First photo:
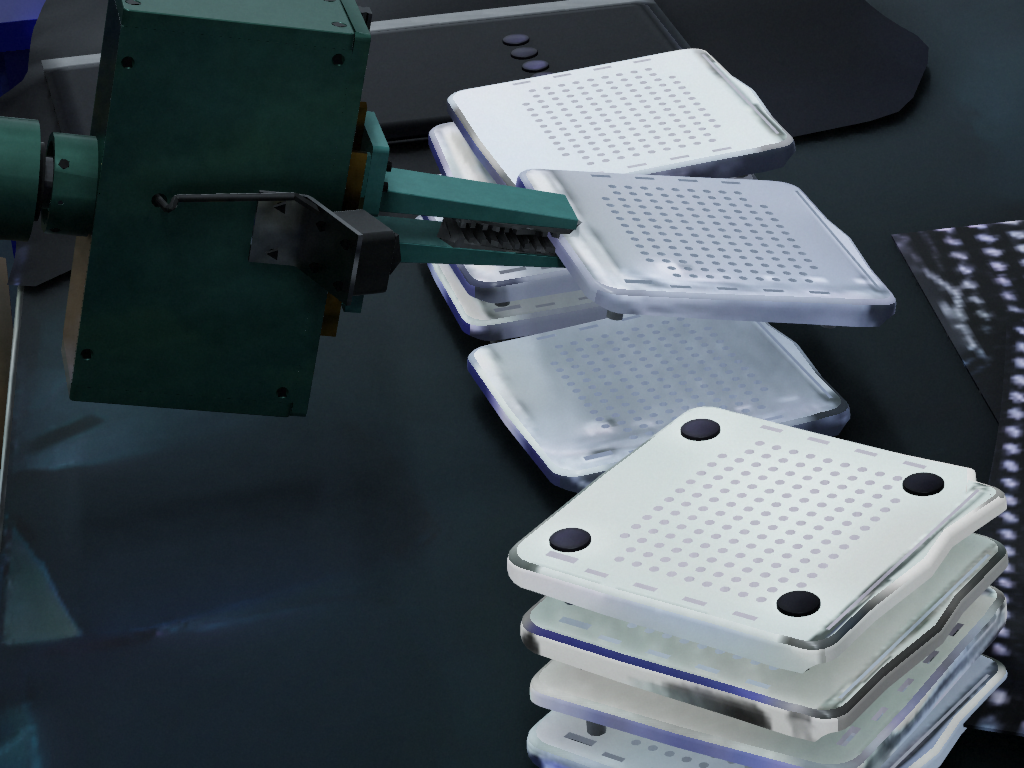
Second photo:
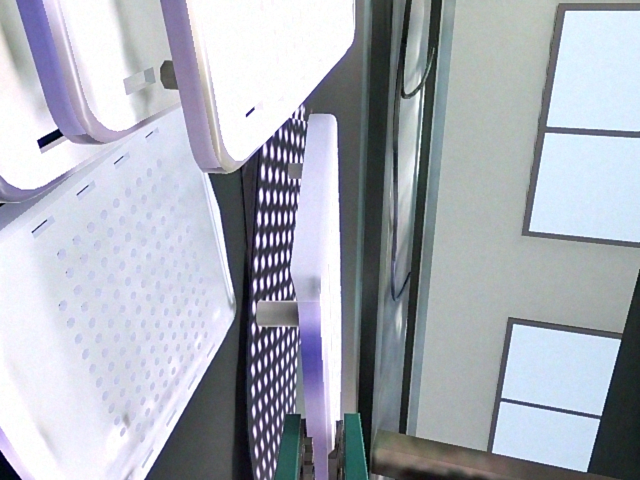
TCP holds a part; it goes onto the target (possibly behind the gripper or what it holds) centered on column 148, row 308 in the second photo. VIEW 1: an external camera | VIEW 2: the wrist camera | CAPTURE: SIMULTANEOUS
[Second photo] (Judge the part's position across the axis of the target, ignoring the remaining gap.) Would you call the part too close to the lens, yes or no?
No

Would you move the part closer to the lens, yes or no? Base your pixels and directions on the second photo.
Yes

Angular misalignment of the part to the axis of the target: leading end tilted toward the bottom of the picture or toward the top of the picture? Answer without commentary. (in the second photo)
down

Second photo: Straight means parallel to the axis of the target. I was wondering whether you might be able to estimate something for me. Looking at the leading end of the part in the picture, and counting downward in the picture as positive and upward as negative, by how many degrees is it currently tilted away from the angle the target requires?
+9.1°

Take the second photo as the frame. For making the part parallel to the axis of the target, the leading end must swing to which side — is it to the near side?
no

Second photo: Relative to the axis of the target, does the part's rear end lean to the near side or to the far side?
far side

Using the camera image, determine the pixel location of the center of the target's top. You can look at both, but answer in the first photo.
[654, 377]

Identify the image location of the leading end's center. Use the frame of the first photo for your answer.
[689, 276]

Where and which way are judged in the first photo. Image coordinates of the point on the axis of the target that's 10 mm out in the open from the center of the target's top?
[652, 354]

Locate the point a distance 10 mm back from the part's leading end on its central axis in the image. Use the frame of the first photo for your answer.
[693, 251]

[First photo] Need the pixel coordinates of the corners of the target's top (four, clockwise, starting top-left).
[458, 349], [740, 285], [860, 406], [558, 479]

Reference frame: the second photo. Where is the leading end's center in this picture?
[285, 324]

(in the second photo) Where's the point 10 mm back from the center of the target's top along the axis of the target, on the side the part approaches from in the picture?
[174, 312]

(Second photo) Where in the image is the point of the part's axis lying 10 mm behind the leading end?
[313, 324]

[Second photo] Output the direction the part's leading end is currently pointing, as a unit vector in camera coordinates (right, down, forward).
[-1.00, 0.01, 0.06]

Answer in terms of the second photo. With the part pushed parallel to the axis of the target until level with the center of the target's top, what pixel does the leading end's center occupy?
[173, 305]

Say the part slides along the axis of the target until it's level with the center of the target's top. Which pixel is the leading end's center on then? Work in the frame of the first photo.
[695, 381]
